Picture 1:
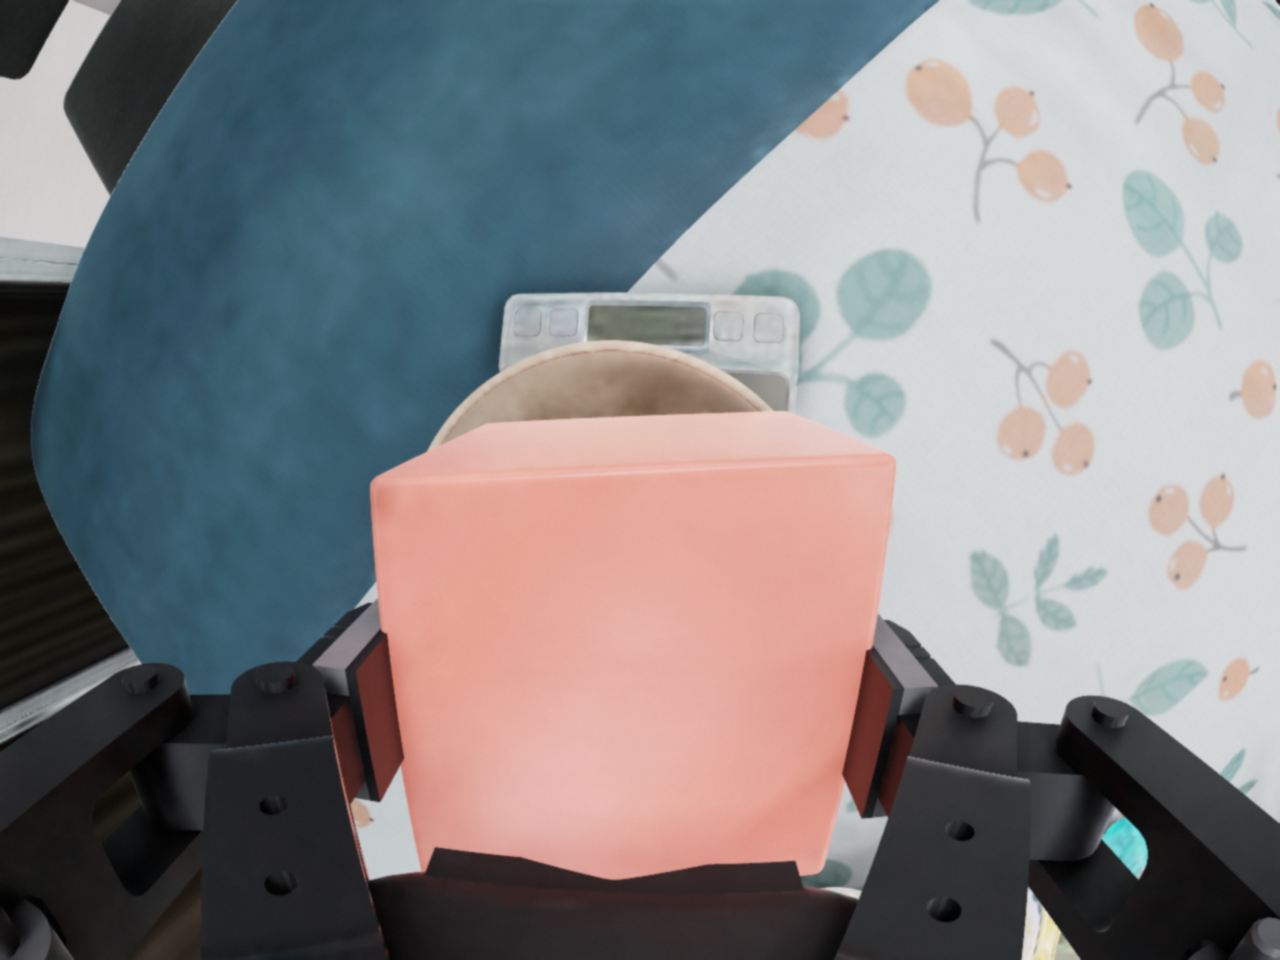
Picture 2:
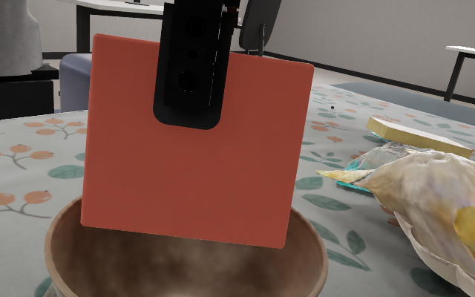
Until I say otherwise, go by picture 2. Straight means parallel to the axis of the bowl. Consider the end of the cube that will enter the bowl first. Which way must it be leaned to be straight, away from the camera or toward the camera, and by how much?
Away from the camera, 9.8°
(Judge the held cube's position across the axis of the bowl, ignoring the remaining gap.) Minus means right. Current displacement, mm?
4.4 mm
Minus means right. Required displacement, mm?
-4.4 mm
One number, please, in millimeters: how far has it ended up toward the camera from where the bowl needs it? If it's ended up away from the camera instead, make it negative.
-8.3 mm
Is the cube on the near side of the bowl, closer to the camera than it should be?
No
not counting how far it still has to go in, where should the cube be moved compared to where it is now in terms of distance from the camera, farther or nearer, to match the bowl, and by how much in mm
nearer, 8.3 mm
